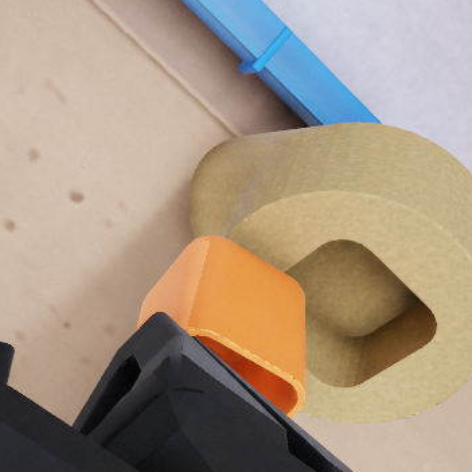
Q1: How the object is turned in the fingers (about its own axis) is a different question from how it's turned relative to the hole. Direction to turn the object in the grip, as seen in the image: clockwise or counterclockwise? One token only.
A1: clockwise

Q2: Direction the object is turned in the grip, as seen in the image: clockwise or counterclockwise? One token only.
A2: counterclockwise

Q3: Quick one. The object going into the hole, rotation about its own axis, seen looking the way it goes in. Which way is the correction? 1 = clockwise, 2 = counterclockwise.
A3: 1

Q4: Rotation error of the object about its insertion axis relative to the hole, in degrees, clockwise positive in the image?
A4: -9

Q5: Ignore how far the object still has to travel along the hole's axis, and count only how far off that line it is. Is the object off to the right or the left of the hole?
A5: It's off to the left.

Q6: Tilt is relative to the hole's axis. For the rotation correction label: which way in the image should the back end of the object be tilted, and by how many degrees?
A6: Left, 9°
